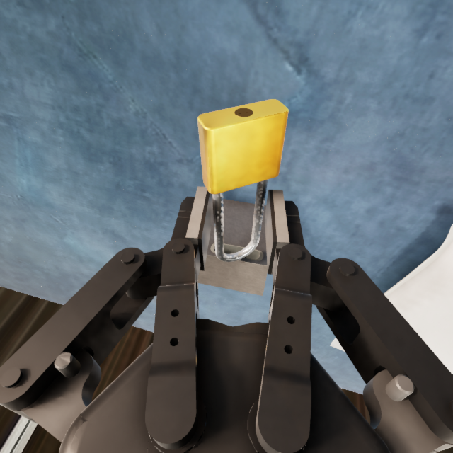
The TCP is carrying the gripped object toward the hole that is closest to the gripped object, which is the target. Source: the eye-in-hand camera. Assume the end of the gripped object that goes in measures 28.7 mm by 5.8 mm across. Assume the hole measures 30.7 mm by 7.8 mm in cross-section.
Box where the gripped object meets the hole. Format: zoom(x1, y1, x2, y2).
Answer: zoom(130, 120, 330, 320)
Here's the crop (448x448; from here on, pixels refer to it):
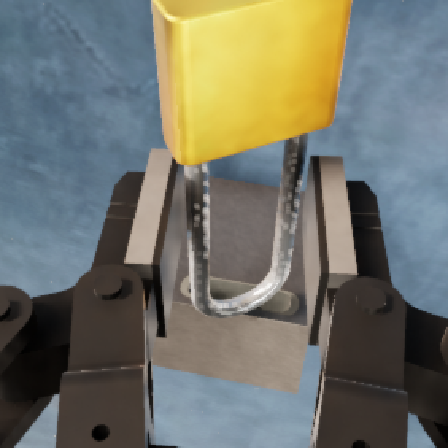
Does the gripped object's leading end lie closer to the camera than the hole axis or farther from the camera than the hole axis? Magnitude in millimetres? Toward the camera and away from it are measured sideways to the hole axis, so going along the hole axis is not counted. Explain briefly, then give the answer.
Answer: Leading end at (239, 310), hole at (239, 293)
Gap along the axis ≈ 2.3 mm
Pushed straight in, it lands at (239, 315)
Its miss has a component of 21.2 px closer to the camera
Scale that way ≈ 2.76 px/mm
Offset = 21.2 / 2.76 = 7.7 mm
So: 7.7 mm closer
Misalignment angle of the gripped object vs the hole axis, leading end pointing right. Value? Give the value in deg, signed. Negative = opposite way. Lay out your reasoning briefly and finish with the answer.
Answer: Leading end at (239, 310)
50 mm back along its center line: (242, 184)
If it were straight, that would be at (247, 182)
The difference has a component of 4.2 px left
At about 4.35 px/mm, that's 4.2 / 4.35 = 1.0 mm
Its tail end leans asin(1.0 / 50) = 1° that way, so its leading end points right
So: 1
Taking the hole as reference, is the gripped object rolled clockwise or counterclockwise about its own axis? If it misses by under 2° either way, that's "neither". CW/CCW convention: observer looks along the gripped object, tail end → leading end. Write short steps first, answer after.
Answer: Across its leading end, its midline runs from (219, 317) to (259, 303)
Matched to the hole, that would run from (218, 306) to (261, 314)
So it's rolled about 35° counterclockwise
So: Counterclockwise
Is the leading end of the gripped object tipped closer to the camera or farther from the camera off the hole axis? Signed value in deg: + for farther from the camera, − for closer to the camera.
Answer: 1
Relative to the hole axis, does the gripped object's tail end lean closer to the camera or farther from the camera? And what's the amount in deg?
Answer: 1° closer
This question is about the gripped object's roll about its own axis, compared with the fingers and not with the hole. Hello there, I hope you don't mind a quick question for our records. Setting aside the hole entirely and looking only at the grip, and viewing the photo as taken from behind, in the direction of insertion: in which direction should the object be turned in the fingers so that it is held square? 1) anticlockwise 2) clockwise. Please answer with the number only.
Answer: 2
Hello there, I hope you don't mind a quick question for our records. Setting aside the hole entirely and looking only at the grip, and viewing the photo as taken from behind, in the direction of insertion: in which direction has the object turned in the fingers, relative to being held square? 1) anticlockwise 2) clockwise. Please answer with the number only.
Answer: 1
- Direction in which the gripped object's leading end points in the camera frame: [0.01, 0.66, 0.75]
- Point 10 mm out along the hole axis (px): (240, 272)
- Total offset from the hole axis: 7.7 mm
